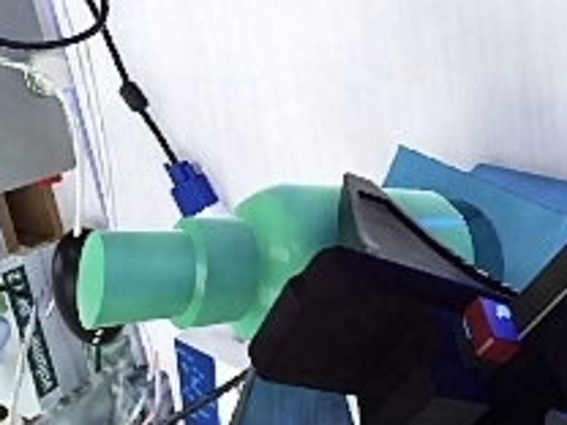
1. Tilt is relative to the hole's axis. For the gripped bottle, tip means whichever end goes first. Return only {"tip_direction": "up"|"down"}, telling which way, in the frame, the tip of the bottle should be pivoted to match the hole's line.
{"tip_direction": "down"}
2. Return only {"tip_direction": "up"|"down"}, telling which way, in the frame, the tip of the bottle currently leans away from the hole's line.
{"tip_direction": "up"}
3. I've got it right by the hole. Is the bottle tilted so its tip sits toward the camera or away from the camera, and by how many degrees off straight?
Tip toward the camera, 2.9°
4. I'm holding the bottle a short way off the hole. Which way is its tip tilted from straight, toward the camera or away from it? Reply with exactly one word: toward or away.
toward
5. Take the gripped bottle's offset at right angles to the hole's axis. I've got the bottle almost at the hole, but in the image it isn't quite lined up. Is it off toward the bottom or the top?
top
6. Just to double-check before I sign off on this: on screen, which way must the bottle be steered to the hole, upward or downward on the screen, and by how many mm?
Downward, 3 mm
